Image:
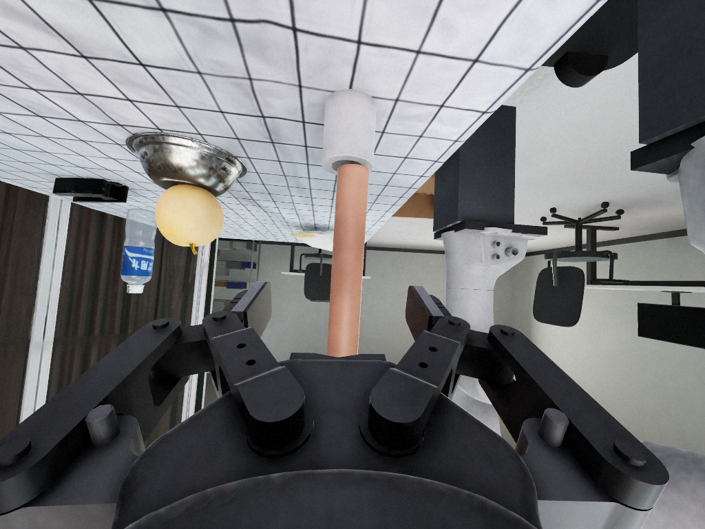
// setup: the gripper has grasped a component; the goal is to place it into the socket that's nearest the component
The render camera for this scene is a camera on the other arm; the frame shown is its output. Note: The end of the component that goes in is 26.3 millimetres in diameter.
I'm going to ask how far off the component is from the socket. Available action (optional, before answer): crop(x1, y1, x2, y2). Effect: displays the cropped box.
crop(280, 150, 420, 290)
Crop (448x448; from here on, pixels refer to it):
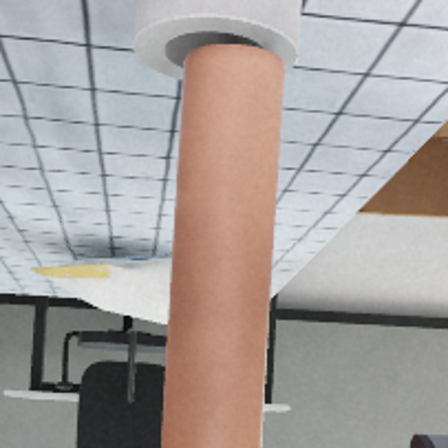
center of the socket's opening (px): (215, 54)
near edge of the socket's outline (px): (216, 31)
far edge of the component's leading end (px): (233, 73)
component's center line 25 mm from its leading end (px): (229, 156)
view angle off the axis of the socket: 67.0°
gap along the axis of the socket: 2.8 mm
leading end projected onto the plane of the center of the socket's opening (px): (235, 47)
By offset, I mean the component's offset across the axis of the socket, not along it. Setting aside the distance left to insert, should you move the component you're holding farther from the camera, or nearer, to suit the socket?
Farther
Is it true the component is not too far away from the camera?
Yes
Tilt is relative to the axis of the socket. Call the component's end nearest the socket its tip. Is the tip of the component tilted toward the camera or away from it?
toward
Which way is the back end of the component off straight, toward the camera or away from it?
Away from the camera, by 5.3°.
